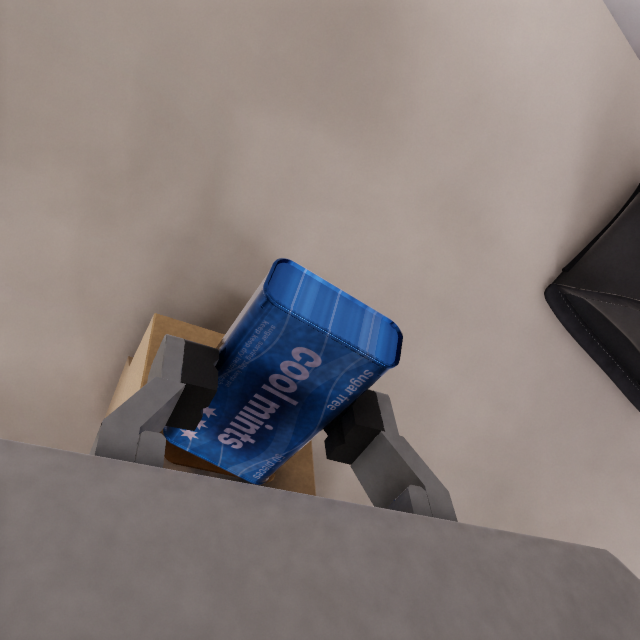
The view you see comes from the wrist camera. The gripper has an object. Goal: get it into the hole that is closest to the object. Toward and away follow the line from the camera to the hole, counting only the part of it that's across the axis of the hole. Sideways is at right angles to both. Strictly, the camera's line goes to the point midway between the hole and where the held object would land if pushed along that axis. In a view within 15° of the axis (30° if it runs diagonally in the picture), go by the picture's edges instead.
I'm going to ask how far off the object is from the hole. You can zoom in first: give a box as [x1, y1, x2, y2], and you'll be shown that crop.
[100, 140, 460, 500]
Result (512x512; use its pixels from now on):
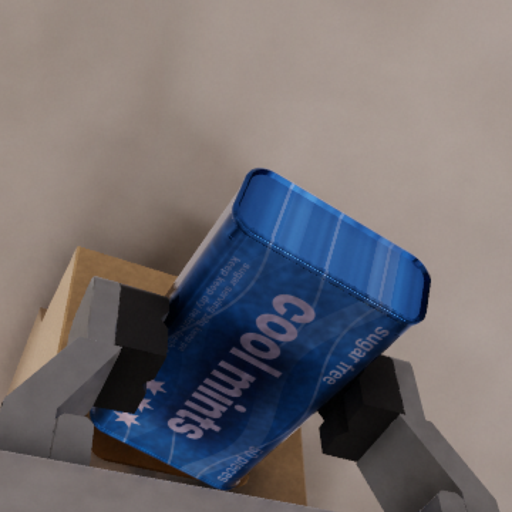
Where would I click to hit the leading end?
(171, 431)
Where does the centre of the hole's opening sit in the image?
(173, 441)
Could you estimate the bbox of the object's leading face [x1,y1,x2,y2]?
[81, 366, 251, 498]
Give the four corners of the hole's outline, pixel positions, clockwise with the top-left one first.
(95, 391), (248, 428), (250, 491), (85, 456)
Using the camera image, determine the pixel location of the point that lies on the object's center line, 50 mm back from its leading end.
(266, 324)
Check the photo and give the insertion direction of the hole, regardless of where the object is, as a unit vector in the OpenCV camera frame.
[-0.48, 0.66, 0.58]
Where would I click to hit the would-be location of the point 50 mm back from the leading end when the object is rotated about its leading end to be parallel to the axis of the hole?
(264, 302)
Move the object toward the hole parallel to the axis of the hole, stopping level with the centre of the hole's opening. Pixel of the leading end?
(167, 436)
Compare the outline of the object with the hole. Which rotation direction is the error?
Clockwise
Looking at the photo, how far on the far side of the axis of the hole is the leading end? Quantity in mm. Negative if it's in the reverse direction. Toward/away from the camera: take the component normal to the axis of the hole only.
0.2
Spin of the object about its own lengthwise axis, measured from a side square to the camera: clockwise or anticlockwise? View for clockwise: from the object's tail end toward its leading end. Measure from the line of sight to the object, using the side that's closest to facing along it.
anticlockwise
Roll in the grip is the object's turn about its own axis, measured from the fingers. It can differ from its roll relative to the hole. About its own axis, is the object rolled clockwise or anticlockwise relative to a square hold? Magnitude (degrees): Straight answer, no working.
clockwise, 15°
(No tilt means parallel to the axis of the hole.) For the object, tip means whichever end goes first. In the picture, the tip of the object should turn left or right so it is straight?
right
